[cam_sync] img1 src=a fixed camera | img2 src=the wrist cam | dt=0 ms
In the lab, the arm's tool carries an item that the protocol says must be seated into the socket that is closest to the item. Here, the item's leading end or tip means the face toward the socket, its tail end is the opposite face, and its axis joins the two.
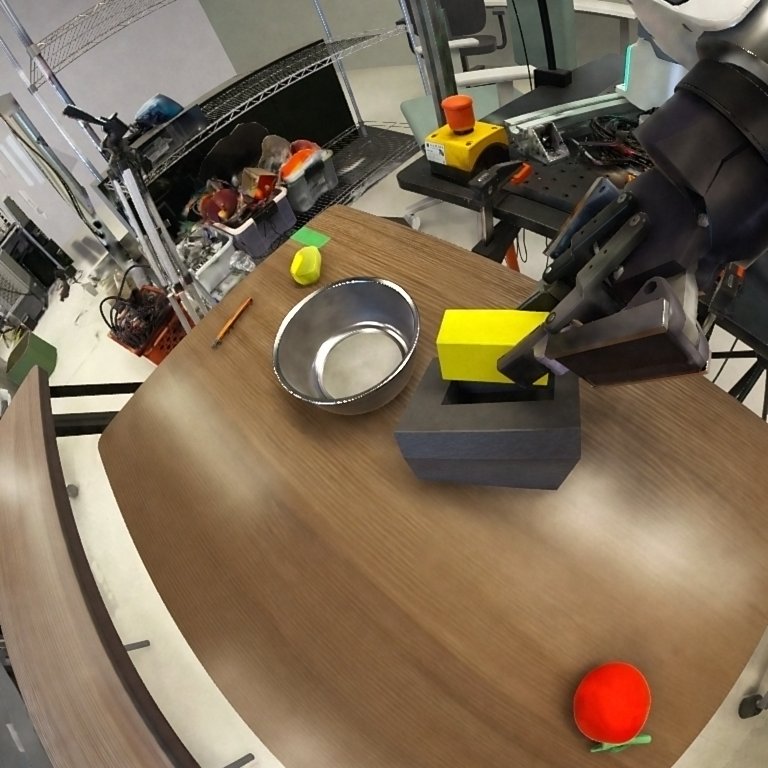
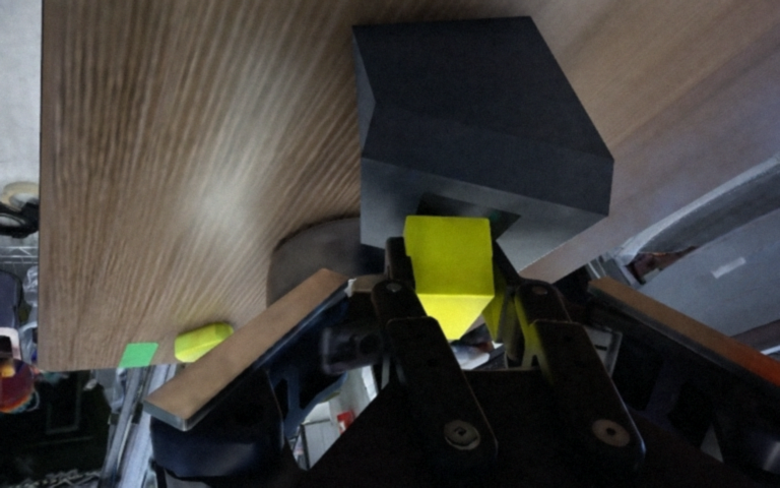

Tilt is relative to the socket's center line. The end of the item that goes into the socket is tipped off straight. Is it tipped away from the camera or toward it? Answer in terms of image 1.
away
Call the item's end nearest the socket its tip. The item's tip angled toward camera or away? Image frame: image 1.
away
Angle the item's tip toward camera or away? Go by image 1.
toward
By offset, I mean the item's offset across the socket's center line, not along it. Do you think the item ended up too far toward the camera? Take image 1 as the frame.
No
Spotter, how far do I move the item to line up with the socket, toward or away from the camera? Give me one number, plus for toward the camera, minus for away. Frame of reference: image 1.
+5.9 mm
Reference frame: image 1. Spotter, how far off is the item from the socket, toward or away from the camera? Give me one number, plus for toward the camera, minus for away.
-5.9 mm
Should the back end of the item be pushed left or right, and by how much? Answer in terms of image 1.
Left, 6.8°
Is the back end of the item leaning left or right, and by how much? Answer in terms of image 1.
Right, 6.8°
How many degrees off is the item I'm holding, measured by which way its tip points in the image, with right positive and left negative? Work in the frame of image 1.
-6.8°
